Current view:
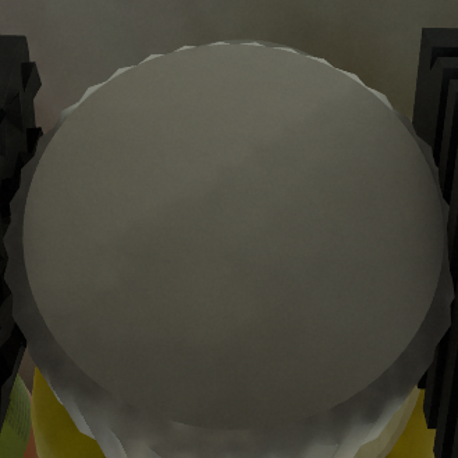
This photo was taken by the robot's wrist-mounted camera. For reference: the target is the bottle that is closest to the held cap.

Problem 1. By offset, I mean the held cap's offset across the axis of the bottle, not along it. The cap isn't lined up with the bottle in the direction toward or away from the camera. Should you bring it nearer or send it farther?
Farther
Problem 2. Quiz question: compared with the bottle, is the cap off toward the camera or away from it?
Toward it
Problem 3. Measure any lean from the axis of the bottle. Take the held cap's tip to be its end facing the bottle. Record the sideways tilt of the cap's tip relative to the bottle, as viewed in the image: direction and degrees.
Left, 3°
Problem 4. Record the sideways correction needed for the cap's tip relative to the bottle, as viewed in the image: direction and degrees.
Right, 3°
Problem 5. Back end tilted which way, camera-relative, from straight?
Toward the camera.
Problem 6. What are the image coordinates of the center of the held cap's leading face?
[231, 296]
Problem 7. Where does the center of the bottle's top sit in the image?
[238, 146]
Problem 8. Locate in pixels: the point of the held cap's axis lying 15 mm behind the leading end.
[234, 215]
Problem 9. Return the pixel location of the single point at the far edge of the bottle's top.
[226, 39]
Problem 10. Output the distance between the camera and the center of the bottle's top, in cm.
8.2 cm
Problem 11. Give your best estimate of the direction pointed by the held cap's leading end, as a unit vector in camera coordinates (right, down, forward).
[-0.02, 0.51, 0.86]
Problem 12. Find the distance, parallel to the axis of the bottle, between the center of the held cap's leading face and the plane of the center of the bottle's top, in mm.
2 mm
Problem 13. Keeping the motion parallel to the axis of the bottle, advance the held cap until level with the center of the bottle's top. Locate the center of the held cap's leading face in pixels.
[233, 307]
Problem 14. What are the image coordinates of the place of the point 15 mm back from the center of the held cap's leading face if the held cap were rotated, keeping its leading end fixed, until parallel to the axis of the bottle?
[220, 204]
